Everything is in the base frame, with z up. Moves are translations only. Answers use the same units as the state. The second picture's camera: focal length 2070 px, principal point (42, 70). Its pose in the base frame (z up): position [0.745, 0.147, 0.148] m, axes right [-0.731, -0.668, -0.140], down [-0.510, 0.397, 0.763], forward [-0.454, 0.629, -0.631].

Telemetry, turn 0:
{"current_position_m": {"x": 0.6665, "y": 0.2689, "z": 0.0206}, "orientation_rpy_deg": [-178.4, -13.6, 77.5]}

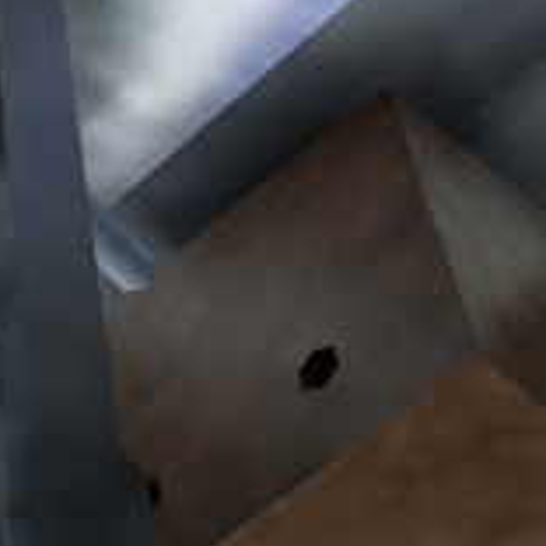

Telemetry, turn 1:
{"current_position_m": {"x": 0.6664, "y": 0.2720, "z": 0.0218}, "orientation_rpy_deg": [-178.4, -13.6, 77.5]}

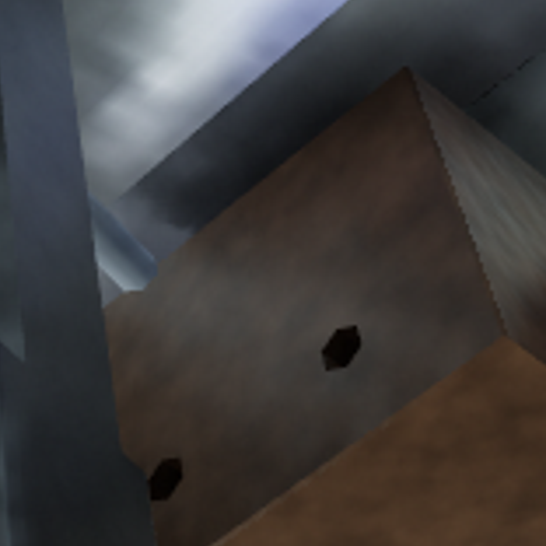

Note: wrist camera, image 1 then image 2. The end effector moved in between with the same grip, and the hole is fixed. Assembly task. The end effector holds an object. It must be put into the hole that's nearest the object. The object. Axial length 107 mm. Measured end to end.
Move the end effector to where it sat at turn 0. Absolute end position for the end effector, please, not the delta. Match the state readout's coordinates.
{"x": 0.6665, "y": 0.2689, "z": 0.0206}

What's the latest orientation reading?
[-178.4, -13.6, 77.5]

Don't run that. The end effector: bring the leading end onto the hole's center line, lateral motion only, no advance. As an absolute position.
{"x": 0.6663, "y": 0.2650, "z": 0.0211}
